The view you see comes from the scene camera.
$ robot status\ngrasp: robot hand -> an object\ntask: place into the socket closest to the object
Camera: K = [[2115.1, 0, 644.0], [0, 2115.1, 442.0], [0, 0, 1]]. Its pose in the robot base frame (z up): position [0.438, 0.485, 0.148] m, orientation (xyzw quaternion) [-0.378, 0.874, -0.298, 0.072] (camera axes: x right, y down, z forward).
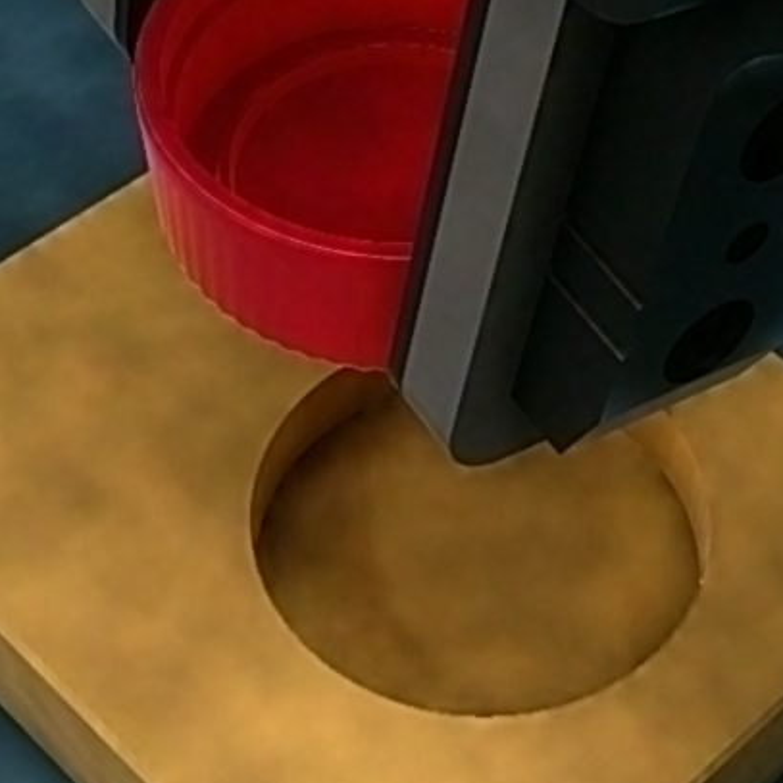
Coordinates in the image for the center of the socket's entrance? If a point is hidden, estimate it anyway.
(483, 511)
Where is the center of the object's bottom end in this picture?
(399, 193)
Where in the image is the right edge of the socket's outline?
(711, 519)
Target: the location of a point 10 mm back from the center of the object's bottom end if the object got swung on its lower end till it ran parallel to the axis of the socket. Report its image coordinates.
(400, 87)
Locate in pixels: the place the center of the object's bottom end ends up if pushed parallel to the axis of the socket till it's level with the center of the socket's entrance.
(397, 449)
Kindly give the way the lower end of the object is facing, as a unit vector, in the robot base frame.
[-0.01, 0.01, -1.00]
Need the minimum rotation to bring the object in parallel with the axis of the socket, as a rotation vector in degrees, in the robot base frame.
[0, -1, 0]
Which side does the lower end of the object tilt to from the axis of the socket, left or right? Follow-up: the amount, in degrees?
0°
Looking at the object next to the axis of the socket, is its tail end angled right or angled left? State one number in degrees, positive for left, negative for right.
0
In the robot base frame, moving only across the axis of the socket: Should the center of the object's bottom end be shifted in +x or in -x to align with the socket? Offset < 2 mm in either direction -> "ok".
-x
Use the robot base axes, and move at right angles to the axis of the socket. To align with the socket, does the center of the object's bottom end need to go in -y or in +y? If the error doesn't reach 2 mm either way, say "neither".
neither
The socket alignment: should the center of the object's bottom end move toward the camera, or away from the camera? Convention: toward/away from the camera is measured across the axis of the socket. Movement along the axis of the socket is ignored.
Toward
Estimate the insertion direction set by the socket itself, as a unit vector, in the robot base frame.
[0.00, 0.00, -1.00]
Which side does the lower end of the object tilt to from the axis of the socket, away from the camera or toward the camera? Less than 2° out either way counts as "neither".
neither
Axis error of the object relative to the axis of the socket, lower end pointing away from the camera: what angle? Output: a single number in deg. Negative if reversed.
-1
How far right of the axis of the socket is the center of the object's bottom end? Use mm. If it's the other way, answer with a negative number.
-7
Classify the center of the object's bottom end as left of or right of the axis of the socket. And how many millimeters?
Left, 7 mm
